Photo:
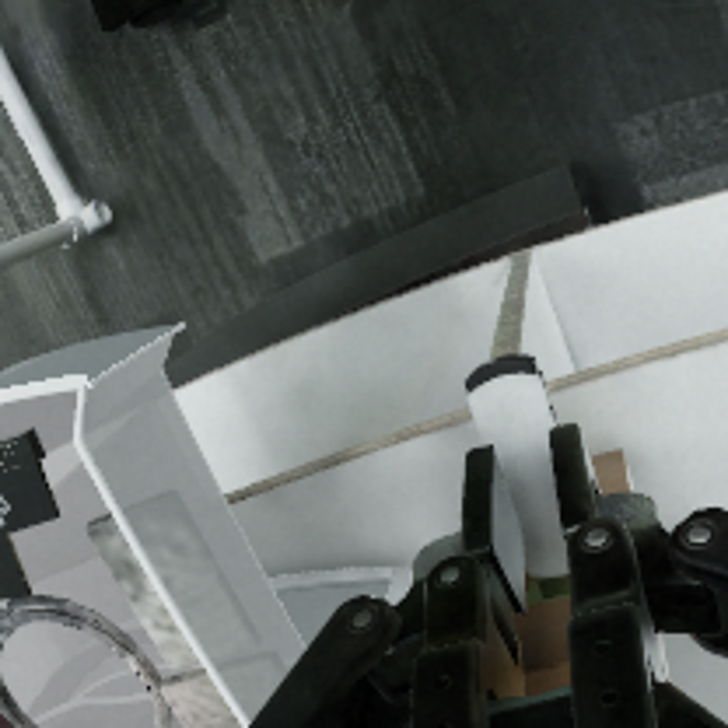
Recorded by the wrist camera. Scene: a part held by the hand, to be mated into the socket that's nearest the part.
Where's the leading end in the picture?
(567, 573)

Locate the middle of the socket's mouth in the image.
(571, 582)

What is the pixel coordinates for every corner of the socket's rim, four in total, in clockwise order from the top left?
(537, 581), (606, 563), (608, 584), (536, 602)

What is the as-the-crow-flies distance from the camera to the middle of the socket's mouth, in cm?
20.3 cm

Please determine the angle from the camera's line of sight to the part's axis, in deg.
66.0 degrees

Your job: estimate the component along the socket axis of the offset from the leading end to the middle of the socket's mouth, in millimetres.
2 mm

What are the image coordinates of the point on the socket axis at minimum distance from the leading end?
(569, 576)

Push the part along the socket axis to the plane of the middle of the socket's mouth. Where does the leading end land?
(569, 579)

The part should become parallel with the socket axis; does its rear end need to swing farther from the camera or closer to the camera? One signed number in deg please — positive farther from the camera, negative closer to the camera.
-6.9

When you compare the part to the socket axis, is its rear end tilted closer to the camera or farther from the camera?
farther

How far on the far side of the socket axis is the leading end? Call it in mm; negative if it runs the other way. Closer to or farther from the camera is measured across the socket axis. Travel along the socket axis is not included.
2

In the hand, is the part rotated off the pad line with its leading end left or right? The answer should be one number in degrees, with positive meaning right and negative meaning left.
0.4

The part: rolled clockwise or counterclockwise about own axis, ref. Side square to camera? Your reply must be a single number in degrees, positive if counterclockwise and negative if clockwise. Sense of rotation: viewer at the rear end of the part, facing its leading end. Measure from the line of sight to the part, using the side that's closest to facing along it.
-8.2
